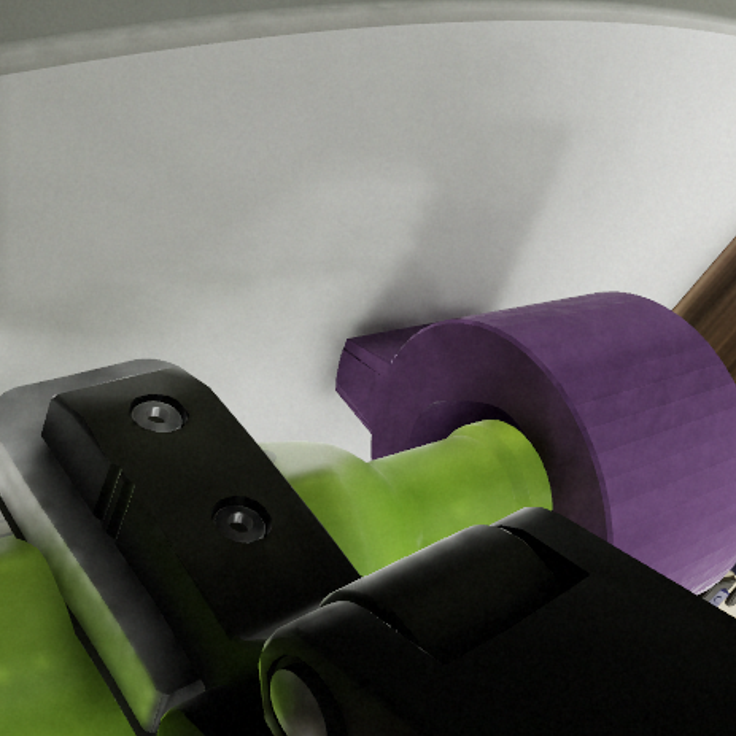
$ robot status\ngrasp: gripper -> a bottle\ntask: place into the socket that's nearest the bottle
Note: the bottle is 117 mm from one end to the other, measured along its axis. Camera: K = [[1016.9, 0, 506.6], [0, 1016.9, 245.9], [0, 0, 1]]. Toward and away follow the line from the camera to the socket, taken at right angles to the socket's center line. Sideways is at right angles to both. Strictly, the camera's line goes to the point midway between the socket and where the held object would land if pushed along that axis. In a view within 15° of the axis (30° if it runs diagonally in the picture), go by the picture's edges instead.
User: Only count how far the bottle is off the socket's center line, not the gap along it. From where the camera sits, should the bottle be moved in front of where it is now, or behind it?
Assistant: behind
